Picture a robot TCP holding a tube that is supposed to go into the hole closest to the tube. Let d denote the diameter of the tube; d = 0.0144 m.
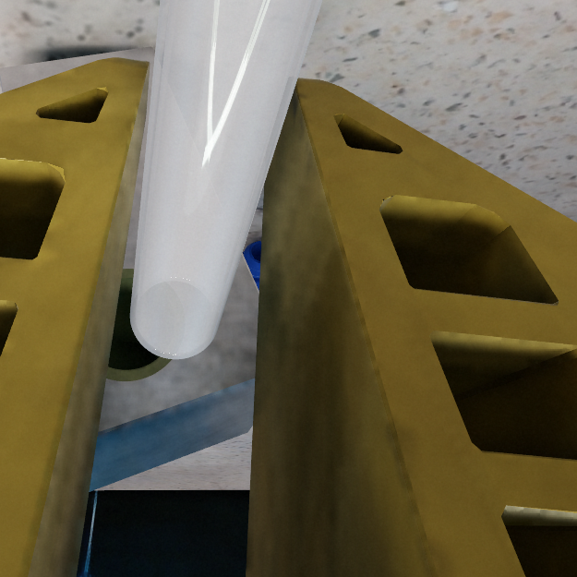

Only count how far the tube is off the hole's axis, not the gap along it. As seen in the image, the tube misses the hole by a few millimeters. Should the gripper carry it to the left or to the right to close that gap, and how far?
To the left, 7.9 mm

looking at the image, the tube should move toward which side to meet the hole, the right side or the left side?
the left side

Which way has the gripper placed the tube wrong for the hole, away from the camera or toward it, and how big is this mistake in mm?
Toward the camera, 4.2 mm.

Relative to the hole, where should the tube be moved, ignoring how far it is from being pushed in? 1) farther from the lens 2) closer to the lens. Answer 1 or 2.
1

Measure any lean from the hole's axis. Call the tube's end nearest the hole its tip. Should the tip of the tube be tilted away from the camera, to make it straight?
Yes
